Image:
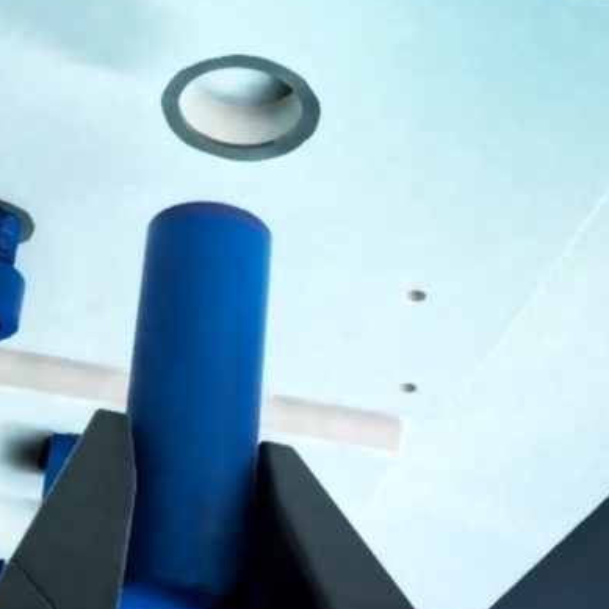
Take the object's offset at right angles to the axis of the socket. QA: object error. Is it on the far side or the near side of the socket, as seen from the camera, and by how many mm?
Near side, 3.4 mm
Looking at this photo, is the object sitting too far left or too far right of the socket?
It's sitting too far left.
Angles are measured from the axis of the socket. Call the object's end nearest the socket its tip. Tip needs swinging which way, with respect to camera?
Away from the camera.
